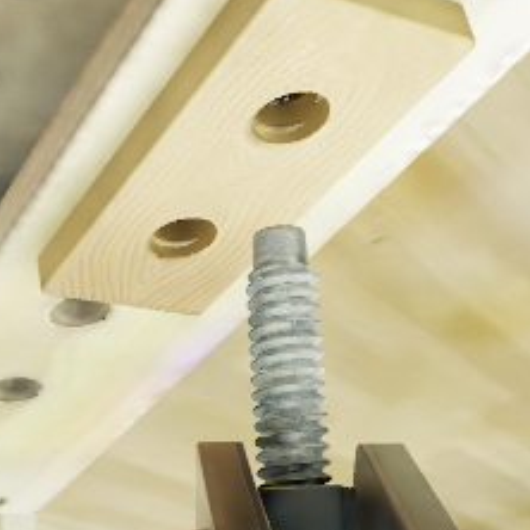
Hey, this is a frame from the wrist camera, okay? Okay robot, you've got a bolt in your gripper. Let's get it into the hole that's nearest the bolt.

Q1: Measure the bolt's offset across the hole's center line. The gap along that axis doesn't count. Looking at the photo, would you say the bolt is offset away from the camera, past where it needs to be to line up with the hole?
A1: No
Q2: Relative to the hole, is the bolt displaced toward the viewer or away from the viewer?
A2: Toward the viewer
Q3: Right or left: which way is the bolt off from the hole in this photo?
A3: It's off to the left.
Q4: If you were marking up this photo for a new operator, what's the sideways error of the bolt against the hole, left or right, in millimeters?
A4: Left, 7 mm
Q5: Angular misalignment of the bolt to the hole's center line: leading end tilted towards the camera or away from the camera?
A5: Towards
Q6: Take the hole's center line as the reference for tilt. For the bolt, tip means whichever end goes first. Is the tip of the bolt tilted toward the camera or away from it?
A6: toward
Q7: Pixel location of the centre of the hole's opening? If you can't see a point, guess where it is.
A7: (291, 119)
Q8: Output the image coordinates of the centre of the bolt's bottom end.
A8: (278, 232)
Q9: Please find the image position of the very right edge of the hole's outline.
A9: (330, 107)
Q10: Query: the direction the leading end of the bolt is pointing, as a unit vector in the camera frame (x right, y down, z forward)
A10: [-0.03, -0.98, 0.17]
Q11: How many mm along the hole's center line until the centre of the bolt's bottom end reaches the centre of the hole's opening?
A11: 25 mm
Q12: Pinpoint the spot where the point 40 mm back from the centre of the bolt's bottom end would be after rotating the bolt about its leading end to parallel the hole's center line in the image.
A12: (335, 461)
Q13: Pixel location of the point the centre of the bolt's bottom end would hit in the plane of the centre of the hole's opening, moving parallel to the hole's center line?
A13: (247, 107)
